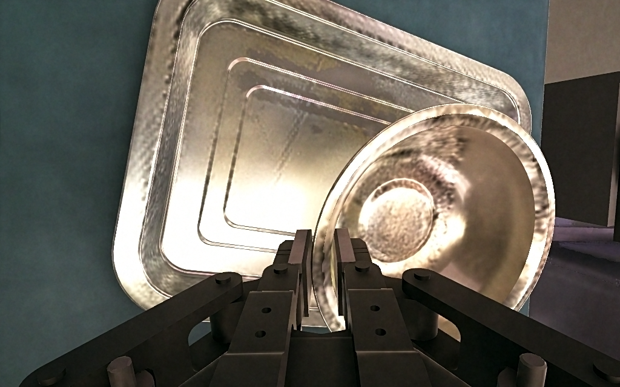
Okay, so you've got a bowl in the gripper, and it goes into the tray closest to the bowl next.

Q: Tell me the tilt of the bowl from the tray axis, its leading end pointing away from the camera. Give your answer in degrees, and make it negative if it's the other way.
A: 1
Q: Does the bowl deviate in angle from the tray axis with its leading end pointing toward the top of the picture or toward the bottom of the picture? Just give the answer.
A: up
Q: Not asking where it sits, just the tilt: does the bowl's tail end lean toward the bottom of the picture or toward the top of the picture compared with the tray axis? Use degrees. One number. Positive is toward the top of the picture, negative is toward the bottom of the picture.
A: -6
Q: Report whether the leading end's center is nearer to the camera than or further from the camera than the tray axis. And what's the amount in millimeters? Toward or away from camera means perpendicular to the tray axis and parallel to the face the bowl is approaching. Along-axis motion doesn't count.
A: further, 21 mm
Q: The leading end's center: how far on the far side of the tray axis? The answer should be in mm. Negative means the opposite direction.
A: 21
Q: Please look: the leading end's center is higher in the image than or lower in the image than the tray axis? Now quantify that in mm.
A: lower, 17 mm
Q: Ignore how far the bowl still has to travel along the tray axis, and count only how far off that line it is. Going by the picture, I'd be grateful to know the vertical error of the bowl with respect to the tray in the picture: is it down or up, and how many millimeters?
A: Down, 17 mm
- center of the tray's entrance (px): [362, 181]
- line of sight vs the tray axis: 29°
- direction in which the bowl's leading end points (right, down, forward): [-0.29, -0.22, 0.93]
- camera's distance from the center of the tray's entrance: 20.8 cm
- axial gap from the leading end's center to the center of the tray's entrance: 14 mm
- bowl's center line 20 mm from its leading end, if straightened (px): [419, 228]
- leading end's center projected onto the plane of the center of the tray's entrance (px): [384, 216]
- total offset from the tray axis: 27 mm
